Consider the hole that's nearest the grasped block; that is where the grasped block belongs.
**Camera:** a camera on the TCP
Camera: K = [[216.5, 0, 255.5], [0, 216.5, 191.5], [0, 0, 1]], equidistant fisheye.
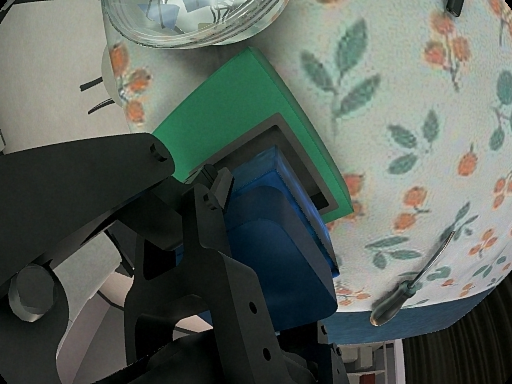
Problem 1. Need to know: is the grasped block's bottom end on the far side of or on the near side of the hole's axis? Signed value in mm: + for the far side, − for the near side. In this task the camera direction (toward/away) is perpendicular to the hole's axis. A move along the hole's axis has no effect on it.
5.8
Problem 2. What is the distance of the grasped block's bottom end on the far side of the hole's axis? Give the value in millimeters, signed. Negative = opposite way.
5.8
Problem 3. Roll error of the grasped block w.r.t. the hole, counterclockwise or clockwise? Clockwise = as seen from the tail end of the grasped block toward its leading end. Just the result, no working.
Clockwise
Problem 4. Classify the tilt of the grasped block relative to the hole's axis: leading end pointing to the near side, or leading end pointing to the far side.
Far side
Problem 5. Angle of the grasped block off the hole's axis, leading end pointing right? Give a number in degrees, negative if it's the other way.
-2
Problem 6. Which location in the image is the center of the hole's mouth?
(263, 190)
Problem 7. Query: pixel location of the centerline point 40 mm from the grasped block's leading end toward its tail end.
(250, 262)
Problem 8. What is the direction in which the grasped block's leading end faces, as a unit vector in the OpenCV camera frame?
[0.10, -0.44, 0.89]
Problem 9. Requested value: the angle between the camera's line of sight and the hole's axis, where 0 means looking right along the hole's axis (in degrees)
36°
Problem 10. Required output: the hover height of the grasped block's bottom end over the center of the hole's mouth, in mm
16.9 mm
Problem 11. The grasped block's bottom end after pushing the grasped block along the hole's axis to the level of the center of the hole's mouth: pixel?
(263, 197)
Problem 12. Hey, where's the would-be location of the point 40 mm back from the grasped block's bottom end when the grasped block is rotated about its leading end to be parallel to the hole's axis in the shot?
(244, 270)
